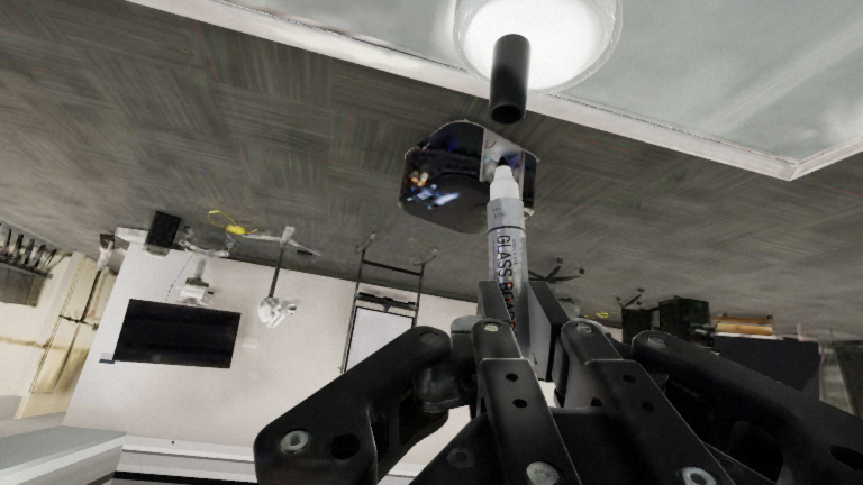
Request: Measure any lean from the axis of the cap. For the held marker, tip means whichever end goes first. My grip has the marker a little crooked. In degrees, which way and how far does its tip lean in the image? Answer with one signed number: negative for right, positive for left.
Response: 7°
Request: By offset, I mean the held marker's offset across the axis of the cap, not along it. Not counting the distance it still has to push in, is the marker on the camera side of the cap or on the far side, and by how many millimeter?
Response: On the far side, 9.7 mm.
